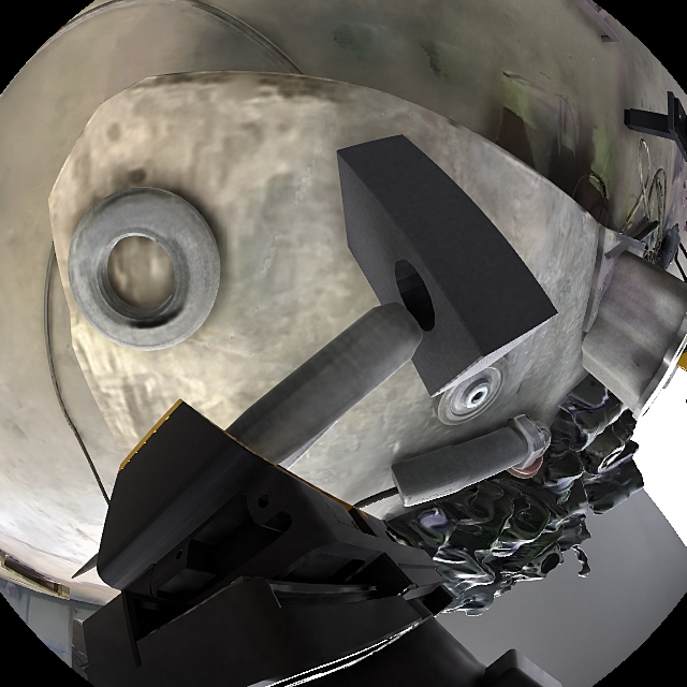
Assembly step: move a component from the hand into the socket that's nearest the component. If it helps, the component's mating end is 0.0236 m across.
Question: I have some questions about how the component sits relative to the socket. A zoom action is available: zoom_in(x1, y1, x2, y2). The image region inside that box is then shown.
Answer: zoom_in(170, 180, 500, 510)
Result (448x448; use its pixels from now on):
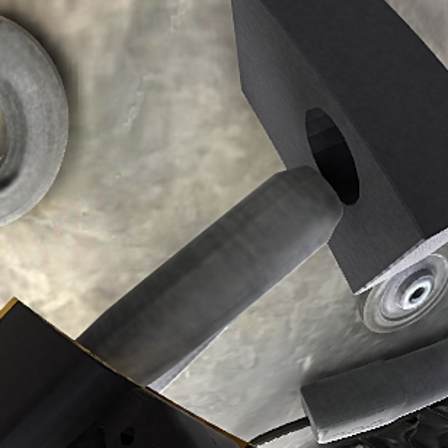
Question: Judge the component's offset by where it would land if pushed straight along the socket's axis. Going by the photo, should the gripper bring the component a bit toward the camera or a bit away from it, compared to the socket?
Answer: A bit toward the camera, 4 mm.
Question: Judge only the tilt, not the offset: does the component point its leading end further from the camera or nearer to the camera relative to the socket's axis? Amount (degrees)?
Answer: further, 1 deg
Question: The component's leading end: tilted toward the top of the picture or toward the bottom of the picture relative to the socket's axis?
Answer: up
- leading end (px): (321, 190)
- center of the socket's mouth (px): (330, 156)
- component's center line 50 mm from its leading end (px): (181, 305)
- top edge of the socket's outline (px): (307, 107)
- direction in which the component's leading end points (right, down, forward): [0.77, -0.63, 0.08]
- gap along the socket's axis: 5 mm
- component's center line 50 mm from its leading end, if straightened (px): (156, 264)
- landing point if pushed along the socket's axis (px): (336, 183)
